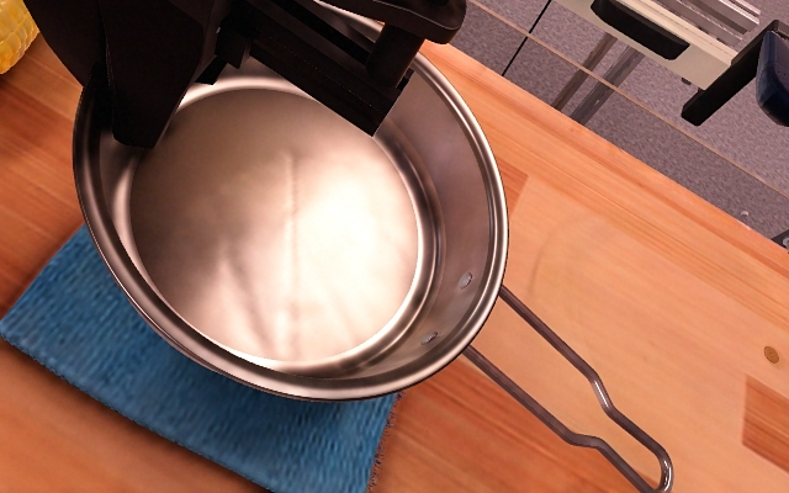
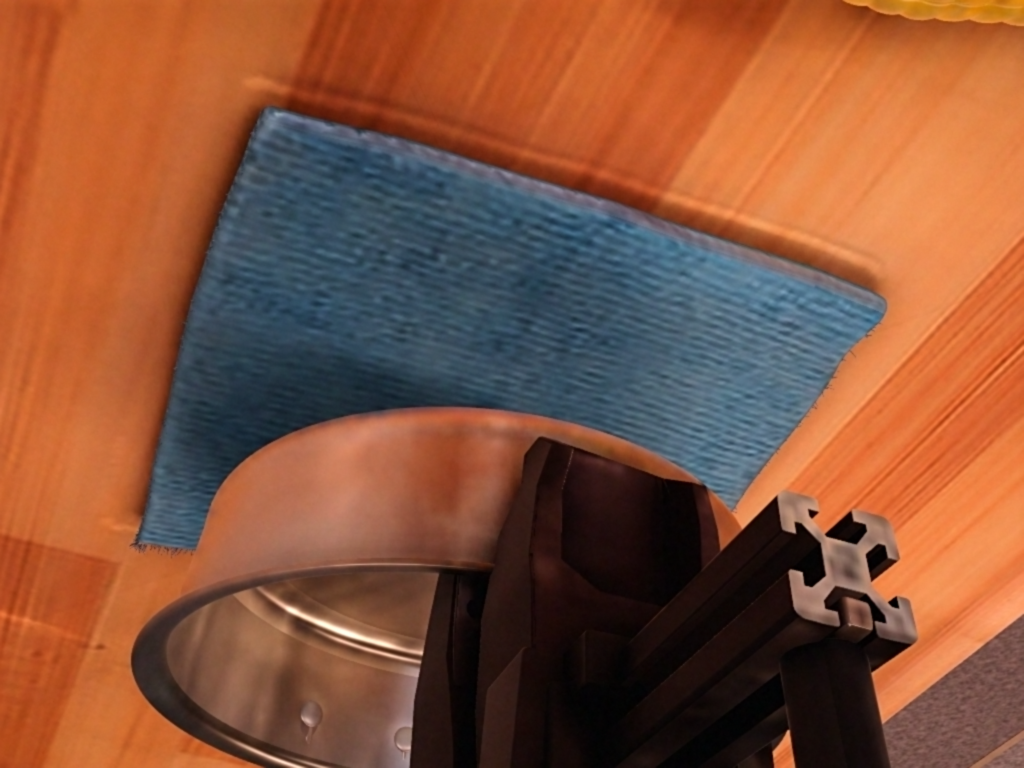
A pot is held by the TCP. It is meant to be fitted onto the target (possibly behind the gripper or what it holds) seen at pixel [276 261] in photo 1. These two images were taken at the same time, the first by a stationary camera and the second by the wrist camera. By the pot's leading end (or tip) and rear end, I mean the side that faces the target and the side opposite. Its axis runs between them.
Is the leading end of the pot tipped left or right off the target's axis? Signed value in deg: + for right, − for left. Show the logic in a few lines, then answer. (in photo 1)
Leading end at (291, 216)
20 mm back along its center line: (317, 182)
If it were straight, that would be at (302, 171)
The difference has a component of 17.6 px right
At about 4.35 px/mm, that's 17.6 / 4.35 = 4.0 mm
Its rear end leans asin(4.0 / 20) = 12° that way, so its leading end points left
Answer: -12
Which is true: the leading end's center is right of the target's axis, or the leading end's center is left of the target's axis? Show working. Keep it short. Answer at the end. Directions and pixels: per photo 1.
Leading end at (291, 216), target at (276, 261)
Gap along the axis ≈ 26.9 mm
Pushed straight on, it lands at (279, 262)
Its miss has a component of 3.6 px right
Scale that way ≈ 3.33 px/mm
Offset = 3.6 / 3.33 = 1.1 mm
Answer: right
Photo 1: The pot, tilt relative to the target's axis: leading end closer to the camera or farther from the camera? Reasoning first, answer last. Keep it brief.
Leading end at (291, 216)
20 mm back along its center line: (317, 182)
If it were straight, that would be at (302, 171)
The difference has a component of 6.0 px closer to the camera
At about 3.42 px/mm, that's 6.0 / 3.42 = 1.8 mm
Its rear end leans asin(1.8 / 20) = 5° that way, so its leading end points farther from the camera
Answer: farther
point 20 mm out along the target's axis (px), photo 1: (283, 228)
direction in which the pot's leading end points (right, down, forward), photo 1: [-0.47, 0.35, 0.81]
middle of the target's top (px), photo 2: (480, 435)
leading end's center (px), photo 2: (481, 550)
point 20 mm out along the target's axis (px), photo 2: (481, 515)
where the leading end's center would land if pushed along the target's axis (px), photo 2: (480, 439)
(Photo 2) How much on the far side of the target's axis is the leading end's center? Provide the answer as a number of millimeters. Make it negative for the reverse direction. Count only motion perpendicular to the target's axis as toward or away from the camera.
1.1
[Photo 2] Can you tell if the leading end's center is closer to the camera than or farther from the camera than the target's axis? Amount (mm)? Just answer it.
farther, 1.1 mm
